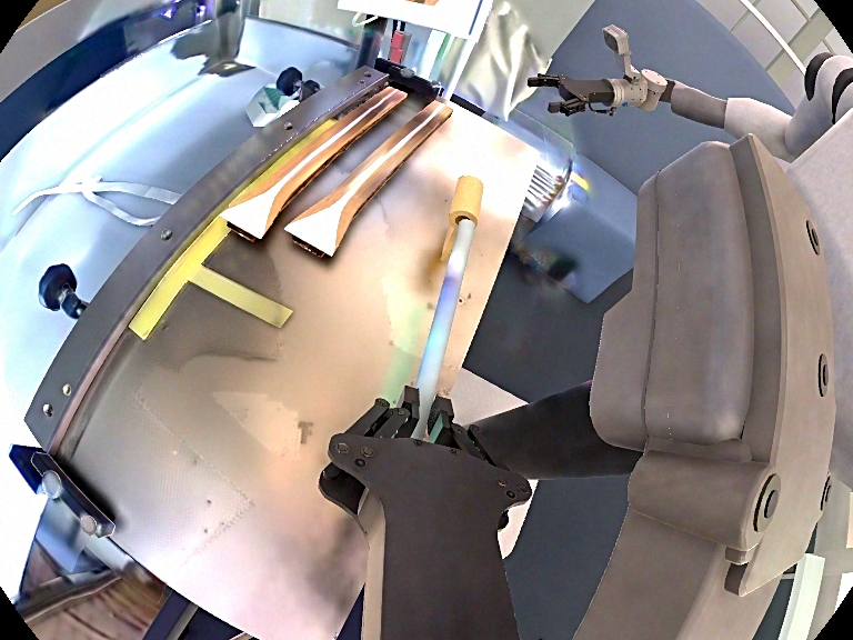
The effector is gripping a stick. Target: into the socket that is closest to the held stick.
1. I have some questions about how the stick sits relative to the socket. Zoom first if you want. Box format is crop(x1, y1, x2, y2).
crop(410, 180, 530, 300)
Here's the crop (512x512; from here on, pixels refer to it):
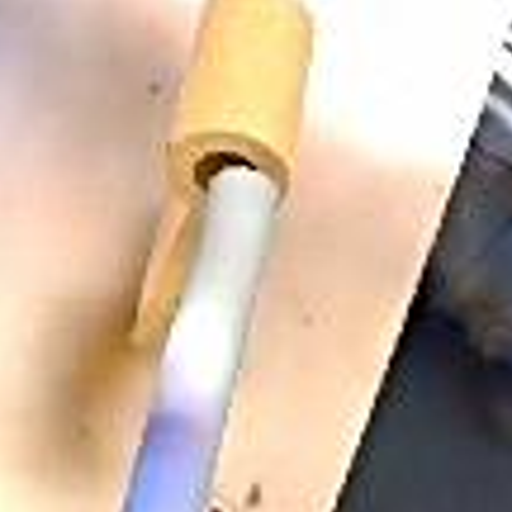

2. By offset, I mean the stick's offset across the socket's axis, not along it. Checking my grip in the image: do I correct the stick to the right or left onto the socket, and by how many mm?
Left, 3.9 mm

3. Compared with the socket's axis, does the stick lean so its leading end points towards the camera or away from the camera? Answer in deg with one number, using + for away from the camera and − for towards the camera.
-1

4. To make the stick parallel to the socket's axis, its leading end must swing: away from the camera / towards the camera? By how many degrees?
Away, 1 degree

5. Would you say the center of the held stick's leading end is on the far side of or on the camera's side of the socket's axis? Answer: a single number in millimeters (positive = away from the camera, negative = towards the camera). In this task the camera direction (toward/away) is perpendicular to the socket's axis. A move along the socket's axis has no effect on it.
-9.0

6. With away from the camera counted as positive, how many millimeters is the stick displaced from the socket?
-9.0 mm

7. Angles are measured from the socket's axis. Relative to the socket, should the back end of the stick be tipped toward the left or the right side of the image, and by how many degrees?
Toward the right side, 2 degrees

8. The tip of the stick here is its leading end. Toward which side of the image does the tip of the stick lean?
Right

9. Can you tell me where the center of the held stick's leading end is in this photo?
(244, 191)

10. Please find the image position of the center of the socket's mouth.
(226, 176)

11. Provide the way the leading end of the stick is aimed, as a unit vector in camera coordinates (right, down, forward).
[0.24, -0.86, 0.45]

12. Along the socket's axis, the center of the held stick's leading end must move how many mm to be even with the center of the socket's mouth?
11.9 mm

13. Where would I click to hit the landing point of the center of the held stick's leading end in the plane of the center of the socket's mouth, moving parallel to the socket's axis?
(253, 148)

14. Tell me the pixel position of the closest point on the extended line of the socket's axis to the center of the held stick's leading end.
(217, 219)

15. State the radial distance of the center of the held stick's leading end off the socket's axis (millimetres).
9.8 mm
